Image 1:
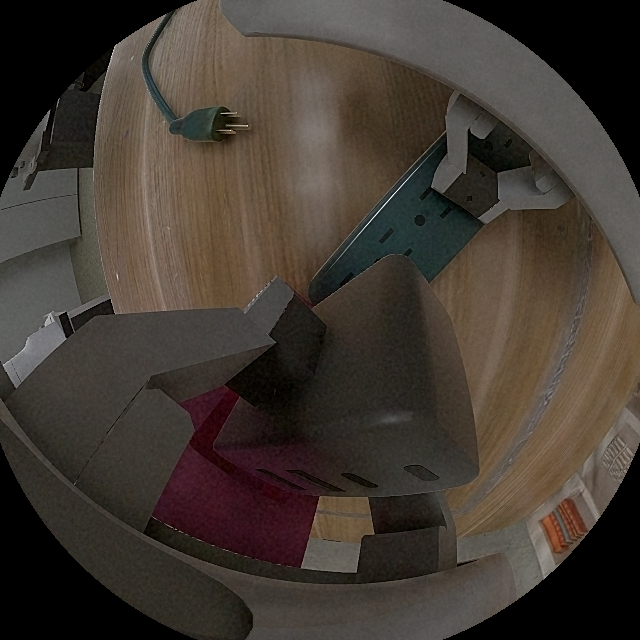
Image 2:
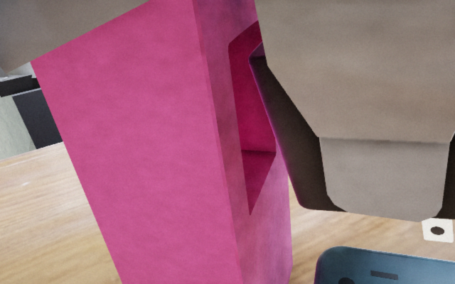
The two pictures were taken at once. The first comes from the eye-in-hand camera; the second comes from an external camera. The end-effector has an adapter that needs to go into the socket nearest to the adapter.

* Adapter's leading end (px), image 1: x=278, y=413
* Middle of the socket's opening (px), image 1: x=266, y=422
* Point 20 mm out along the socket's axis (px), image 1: x=300, y=395
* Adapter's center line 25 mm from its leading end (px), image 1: x=338, y=393
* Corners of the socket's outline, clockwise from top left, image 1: x=255, y=355, x=317, y=404, x=284, y=506, x=187, y=444
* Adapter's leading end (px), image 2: x=288, y=112
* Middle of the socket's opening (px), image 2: x=258, y=112
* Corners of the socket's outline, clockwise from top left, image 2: x=227, y=43, x=266, y=13, x=276, y=153, x=249, y=217
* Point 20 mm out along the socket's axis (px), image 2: x=333, y=114
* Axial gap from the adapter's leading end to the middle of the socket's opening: 8 mm
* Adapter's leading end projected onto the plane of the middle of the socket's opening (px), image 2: x=258, y=112
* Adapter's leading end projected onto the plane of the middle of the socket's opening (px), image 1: x=265, y=423

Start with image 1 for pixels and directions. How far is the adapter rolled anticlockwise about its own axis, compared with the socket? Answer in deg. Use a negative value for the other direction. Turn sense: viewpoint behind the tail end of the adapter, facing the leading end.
6

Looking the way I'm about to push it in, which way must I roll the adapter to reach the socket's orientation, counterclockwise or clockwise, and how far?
Clockwise, 6°.

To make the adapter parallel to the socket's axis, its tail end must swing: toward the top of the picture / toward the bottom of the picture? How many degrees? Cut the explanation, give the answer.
12° up

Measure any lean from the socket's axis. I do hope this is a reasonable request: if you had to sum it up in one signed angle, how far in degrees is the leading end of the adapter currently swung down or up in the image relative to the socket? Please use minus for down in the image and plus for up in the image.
+12°

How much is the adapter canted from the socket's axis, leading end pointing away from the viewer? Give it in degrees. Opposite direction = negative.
8

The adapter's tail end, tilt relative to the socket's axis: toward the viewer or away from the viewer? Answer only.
Toward
